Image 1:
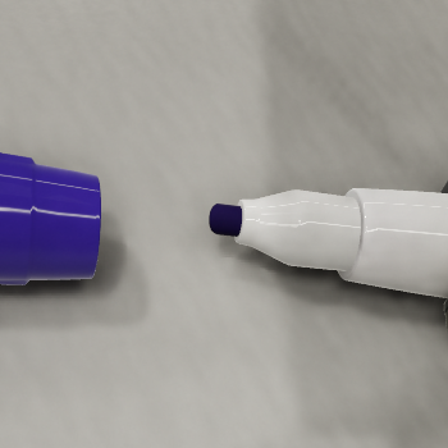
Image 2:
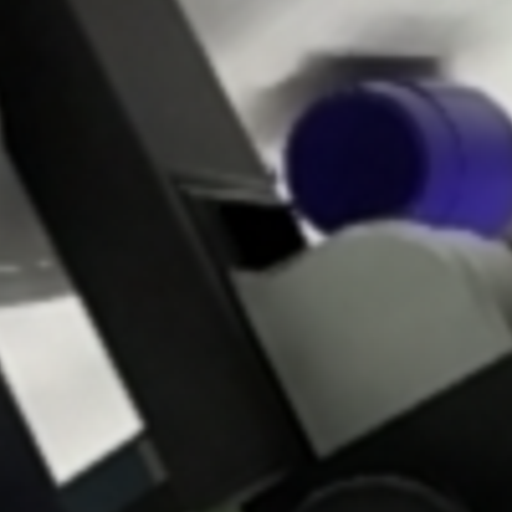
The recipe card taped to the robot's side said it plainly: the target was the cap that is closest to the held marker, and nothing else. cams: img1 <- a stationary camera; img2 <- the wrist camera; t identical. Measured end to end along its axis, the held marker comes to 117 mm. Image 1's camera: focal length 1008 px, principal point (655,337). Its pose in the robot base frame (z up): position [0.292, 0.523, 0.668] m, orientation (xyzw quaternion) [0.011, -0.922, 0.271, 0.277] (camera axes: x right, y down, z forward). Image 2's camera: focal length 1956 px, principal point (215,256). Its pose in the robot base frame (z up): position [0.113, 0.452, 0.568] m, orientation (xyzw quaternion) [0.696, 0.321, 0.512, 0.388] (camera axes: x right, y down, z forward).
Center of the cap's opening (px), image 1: (94,227)
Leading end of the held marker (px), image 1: (207,217)
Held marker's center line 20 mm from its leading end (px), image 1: (340,233)

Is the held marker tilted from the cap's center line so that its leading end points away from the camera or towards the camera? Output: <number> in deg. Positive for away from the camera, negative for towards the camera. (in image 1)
0
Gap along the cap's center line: 15.0 mm
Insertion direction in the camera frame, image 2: [0.40, -0.03, 0.92]

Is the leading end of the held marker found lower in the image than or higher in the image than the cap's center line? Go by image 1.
Higher
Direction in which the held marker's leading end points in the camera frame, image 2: [0.38, -0.01, 0.92]

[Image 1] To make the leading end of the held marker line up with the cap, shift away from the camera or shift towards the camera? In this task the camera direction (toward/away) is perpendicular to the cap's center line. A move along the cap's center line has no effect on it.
Towards

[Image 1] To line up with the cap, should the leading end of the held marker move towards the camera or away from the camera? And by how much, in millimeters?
1.9 mm towards
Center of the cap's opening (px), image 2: (354,166)
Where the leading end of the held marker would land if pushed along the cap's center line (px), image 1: (93,206)
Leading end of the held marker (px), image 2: (264,186)

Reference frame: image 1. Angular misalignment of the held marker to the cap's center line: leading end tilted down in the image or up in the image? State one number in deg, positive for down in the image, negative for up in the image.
-1
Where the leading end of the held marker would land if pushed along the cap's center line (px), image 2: (324,186)
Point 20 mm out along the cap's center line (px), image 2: (274,163)
